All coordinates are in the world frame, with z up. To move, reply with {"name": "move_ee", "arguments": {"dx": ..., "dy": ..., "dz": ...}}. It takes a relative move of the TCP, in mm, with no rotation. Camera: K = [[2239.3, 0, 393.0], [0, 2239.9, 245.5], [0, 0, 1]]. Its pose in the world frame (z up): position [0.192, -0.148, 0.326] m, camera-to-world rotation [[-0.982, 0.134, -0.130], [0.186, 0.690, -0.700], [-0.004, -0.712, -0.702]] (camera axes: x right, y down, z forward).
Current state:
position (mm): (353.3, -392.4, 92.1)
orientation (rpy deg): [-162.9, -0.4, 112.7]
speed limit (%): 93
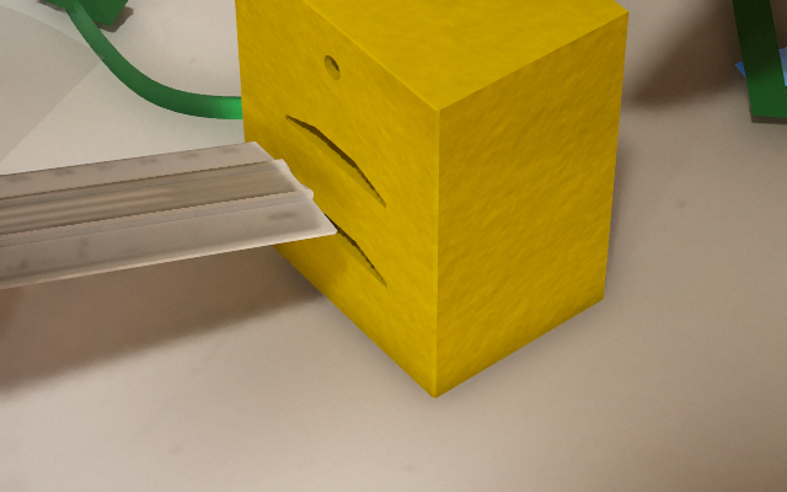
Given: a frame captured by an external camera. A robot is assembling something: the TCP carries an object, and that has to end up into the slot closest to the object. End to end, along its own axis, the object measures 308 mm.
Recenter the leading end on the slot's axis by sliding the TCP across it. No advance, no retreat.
{"name": "move_ee", "arguments": {"dx": -1.5, "dy": 2.9, "dz": 5.9}}
